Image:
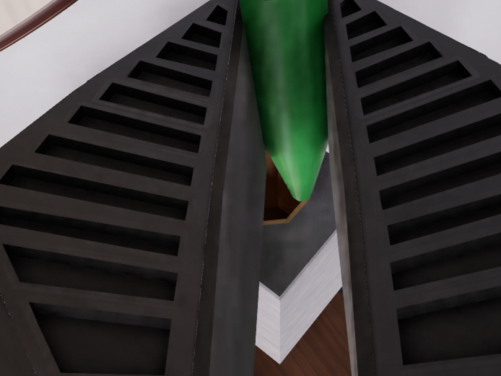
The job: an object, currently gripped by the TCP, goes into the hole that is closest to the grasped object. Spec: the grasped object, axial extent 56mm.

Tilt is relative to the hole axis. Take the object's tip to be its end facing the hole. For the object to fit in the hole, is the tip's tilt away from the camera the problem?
No
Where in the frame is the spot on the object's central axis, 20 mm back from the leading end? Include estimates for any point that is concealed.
(294, 115)
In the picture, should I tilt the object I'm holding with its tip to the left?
Yes
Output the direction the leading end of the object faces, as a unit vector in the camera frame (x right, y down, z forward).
[0.07, 0.60, 0.80]
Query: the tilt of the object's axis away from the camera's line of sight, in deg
34
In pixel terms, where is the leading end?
(301, 194)
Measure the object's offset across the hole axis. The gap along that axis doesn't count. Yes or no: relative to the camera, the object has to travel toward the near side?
No
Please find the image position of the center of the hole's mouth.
(266, 186)
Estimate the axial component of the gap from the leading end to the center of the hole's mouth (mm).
4
